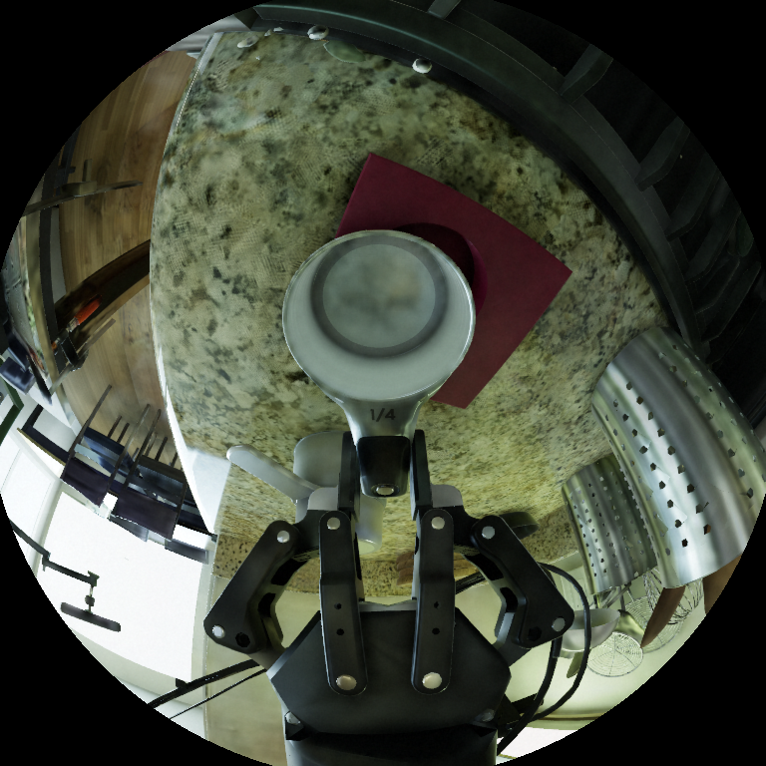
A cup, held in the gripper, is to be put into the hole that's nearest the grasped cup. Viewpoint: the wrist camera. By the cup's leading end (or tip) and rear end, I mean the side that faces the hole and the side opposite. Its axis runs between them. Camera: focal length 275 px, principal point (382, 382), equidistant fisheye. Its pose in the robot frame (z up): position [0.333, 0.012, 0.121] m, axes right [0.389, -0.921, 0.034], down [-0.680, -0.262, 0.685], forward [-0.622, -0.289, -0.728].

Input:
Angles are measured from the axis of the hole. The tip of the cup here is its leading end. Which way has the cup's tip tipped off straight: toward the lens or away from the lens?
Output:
Away from the lens, by 5°.
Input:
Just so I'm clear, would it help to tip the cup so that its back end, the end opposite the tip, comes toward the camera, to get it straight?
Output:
No
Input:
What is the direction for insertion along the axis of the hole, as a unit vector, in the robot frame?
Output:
[0.00, 0.00, -1.00]
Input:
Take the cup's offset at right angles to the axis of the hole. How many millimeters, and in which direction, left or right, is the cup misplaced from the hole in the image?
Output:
17 mm, left
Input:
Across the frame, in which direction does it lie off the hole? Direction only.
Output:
left
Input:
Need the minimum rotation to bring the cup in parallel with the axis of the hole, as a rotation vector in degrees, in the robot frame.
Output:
[3, -4, 0]
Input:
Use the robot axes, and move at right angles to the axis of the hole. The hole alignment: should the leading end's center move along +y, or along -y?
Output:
-y
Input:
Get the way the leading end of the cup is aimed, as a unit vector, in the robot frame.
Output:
[-0.06, -0.05, -1.00]
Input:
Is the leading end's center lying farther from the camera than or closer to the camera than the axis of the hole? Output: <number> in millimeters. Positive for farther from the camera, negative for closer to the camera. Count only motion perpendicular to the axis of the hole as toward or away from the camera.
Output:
-4
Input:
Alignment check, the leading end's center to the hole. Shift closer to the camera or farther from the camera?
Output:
Farther
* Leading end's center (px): (379, 299)
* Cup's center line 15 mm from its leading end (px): (378, 315)
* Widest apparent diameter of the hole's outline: 137 px
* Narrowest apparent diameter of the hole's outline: 123 px
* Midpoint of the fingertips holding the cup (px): (383, 441)
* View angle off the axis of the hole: 26 degrees
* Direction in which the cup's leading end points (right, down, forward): [-0.01, -0.63, 0.78]
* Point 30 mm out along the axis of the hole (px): (435, 329)
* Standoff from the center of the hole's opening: 8 mm
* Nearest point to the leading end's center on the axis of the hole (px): (424, 299)
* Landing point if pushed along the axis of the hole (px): (378, 290)
